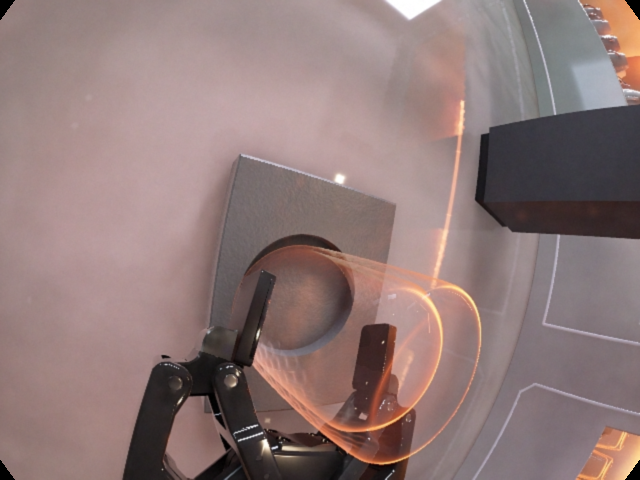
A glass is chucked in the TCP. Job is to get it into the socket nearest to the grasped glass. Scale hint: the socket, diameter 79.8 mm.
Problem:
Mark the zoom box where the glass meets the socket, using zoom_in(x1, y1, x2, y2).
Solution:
zoom_in(110, 150, 440, 480)
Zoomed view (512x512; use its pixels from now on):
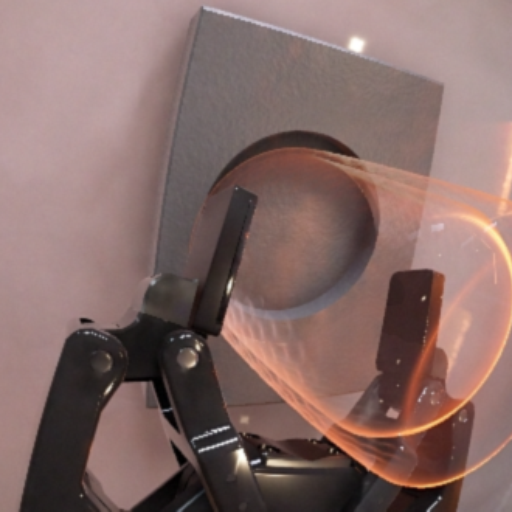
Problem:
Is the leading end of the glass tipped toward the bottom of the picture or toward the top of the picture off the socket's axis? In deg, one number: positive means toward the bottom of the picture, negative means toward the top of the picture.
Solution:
+2
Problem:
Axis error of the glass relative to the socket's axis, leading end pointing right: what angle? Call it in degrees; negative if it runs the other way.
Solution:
-1
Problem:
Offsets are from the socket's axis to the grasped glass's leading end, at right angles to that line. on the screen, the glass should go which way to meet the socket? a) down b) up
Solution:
b
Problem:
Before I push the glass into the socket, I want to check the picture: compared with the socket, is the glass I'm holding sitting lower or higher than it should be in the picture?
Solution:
lower
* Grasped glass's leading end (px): (293, 253)
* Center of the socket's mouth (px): (298, 230)
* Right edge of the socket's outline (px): (379, 218)
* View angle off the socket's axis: 29 degrees
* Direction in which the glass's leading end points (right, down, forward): [-0.49, -0.01, 0.87]
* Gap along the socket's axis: 13 mm
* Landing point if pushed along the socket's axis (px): (279, 243)
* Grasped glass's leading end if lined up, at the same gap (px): (313, 238)
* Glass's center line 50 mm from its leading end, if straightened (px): (370, 306)
